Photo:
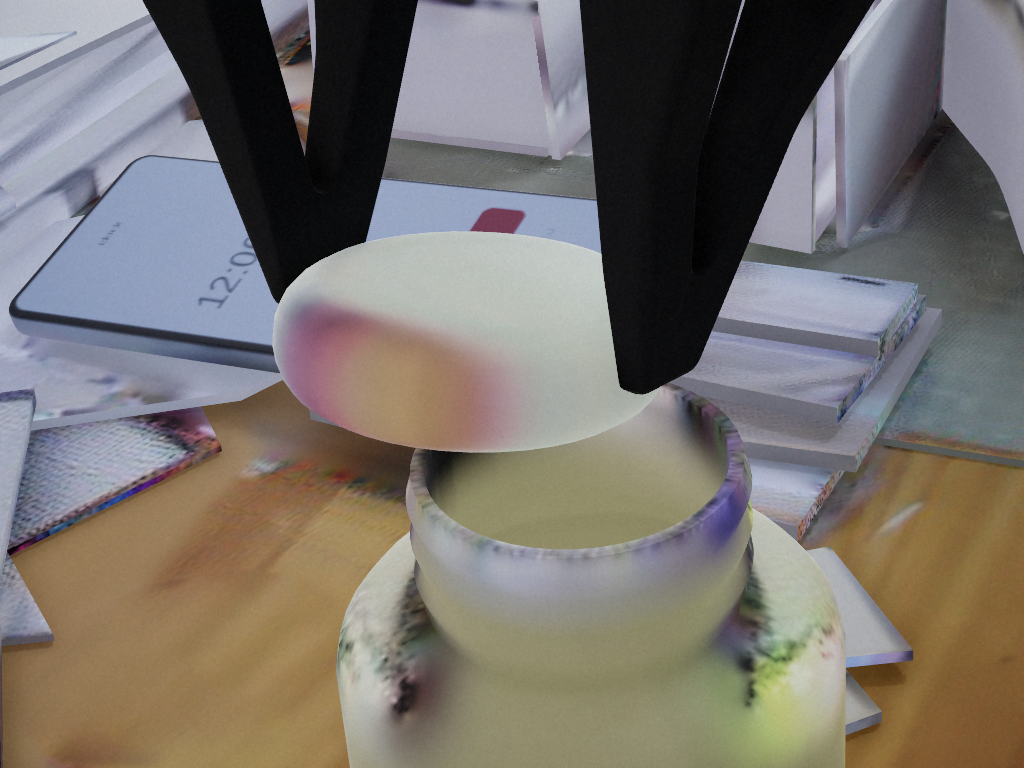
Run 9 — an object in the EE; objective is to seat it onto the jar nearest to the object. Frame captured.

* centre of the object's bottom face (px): (471,390)
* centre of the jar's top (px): (576,459)
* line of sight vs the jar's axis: 56.4°
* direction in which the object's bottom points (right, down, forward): [-0.03, 0.93, 0.36]
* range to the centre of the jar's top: 32.0 cm
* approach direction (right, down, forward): [0.07, 0.85, 0.52]
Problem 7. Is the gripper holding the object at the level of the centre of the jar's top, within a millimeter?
no
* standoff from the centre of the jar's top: 24.6 mm
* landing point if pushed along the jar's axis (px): (487,546)
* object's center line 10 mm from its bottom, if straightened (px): (465,323)
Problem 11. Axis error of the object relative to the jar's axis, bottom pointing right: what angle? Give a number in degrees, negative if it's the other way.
-6.2
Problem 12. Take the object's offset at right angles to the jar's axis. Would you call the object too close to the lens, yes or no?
Yes
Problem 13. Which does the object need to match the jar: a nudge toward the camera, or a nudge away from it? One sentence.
It needs a nudge away from the camera.
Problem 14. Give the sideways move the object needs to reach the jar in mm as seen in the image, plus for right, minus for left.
+13.3 mm
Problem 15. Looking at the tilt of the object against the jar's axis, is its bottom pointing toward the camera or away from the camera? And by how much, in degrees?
toward, 10.2°
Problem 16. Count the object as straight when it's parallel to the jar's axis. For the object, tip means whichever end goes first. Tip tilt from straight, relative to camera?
10.2° toward the camera.
